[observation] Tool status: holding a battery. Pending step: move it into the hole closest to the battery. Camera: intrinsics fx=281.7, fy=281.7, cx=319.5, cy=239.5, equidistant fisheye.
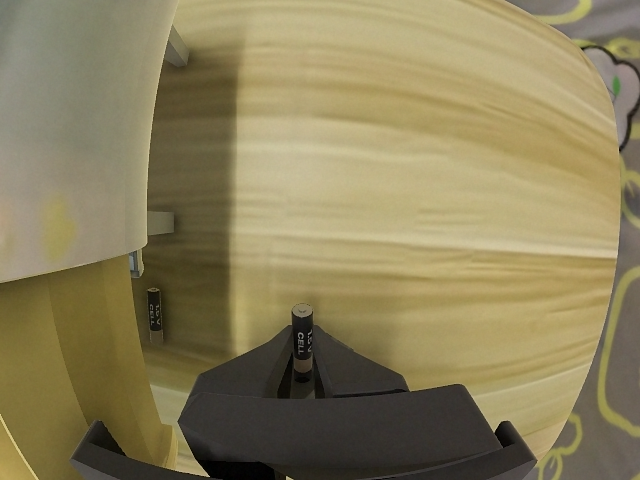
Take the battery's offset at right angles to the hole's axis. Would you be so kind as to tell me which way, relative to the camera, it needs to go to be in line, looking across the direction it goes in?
Toward the camera
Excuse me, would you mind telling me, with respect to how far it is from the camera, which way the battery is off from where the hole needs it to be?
Too far from the camera
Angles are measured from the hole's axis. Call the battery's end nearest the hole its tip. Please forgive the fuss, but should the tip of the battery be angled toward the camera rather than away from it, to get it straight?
No
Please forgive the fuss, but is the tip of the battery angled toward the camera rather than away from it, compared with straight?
Yes
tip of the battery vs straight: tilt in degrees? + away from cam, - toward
-3°
